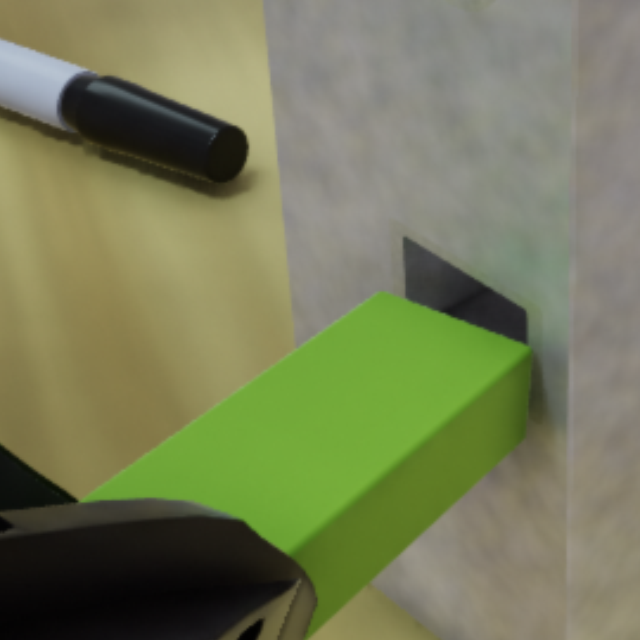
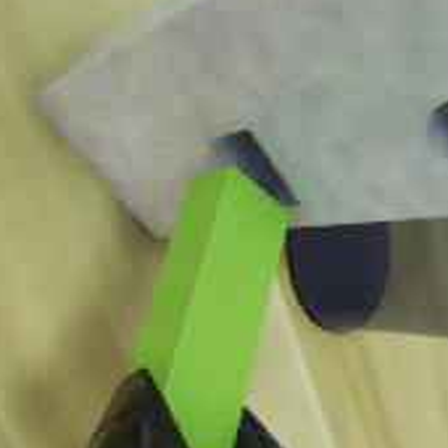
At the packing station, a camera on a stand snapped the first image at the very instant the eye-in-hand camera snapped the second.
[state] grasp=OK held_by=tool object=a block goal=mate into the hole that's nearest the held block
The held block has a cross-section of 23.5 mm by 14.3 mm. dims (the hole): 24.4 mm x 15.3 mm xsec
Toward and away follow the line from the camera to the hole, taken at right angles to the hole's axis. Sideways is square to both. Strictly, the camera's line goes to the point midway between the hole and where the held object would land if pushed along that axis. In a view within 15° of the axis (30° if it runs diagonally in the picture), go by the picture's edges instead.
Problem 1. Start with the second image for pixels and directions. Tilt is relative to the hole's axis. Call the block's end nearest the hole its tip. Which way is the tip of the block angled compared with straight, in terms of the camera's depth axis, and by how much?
Toward the camera, 5°

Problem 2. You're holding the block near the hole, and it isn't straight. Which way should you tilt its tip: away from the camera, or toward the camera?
away

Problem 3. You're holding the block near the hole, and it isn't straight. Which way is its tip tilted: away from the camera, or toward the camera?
toward

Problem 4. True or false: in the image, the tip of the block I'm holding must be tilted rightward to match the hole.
True

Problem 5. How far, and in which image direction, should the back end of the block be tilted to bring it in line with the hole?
17° to the left

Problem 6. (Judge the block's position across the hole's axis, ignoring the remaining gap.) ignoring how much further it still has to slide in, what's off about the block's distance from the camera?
it's too far

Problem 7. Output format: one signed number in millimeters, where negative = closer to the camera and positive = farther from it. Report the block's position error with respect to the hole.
4
